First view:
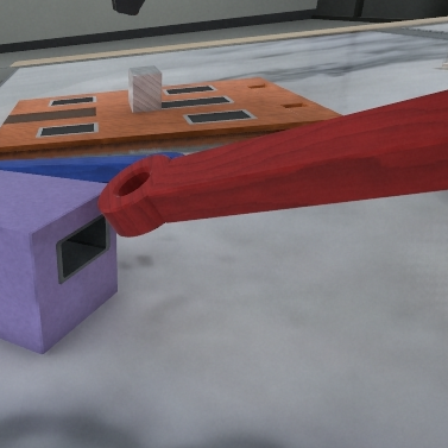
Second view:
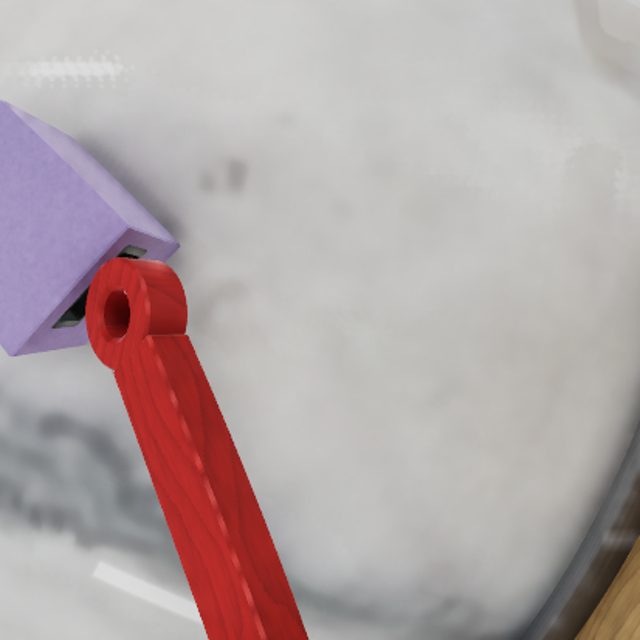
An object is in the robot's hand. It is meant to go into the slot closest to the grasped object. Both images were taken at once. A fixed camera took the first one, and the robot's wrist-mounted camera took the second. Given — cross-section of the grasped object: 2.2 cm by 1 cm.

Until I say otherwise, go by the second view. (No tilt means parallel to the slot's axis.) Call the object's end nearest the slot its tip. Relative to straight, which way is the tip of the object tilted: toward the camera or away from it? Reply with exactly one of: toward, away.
away
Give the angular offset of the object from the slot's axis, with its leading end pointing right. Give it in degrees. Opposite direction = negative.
+17
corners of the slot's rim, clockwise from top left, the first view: [60, 243], [105, 215], [106, 248], [63, 278]
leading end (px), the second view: [116, 271]
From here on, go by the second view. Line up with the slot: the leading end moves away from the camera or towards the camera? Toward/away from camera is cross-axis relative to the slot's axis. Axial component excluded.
away
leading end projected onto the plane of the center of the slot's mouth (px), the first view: [100, 199]
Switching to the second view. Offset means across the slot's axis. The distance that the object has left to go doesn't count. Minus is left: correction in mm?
-5 mm
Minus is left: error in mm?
5 mm
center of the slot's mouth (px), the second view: [99, 288]
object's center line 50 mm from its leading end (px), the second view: [207, 501]
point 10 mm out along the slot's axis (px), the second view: [126, 319]
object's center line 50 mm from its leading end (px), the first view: [286, 169]
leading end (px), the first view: [112, 201]
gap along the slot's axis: 4 mm
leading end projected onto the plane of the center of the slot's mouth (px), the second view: [104, 257]
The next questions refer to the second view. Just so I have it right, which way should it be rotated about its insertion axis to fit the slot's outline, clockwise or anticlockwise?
Clockwise
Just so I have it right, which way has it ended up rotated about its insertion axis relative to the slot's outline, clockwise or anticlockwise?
Anticlockwise
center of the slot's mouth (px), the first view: [85, 246]
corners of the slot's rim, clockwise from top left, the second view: [122, 252], [140, 256], [79, 320], [58, 321]
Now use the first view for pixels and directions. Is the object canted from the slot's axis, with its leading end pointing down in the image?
yes
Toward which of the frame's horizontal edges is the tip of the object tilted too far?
Toward the bottom edge
